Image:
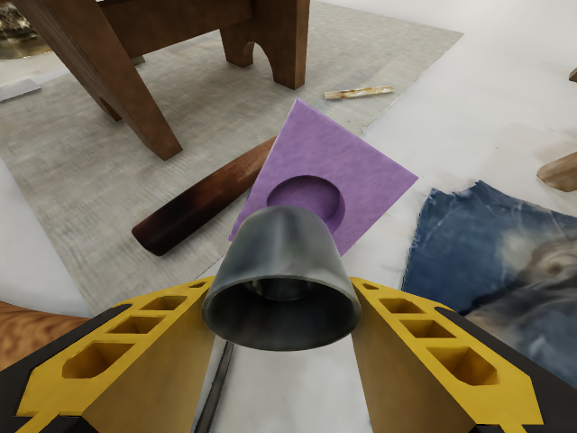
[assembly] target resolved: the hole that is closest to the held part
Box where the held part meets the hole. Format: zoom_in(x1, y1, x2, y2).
zoom_in(140, 80, 430, 370)
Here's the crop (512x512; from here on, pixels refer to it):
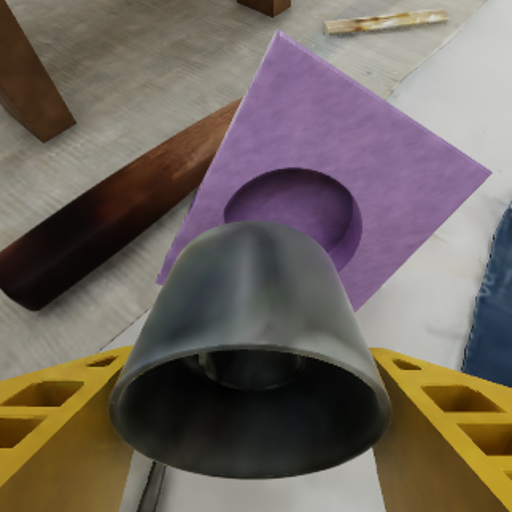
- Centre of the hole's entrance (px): [290, 235]
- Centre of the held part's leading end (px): [254, 285]
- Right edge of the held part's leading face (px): [335, 281]
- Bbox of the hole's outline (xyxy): [219, 167, 362, 289]
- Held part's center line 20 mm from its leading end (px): [253, 337]
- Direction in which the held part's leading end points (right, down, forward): [0.00, -0.60, 0.80]
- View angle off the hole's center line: 33 degrees
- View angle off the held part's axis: 45 degrees
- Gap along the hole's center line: 3.43 cm
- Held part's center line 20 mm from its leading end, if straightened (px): [252, 334]
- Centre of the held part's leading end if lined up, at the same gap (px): [297, 292]
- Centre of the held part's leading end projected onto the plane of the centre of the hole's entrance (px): [256, 229]
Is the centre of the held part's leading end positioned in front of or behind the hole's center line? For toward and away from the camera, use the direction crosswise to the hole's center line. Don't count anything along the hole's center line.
In front
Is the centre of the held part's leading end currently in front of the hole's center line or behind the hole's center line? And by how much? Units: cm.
0.39 cm in front
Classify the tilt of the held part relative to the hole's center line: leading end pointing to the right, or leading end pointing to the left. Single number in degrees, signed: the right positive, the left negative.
0
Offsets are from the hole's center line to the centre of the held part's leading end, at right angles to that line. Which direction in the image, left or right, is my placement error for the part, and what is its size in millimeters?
Left, 13.7 mm
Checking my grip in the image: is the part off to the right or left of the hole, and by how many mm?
Left, 13.7 mm
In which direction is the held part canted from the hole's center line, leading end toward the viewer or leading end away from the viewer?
Toward
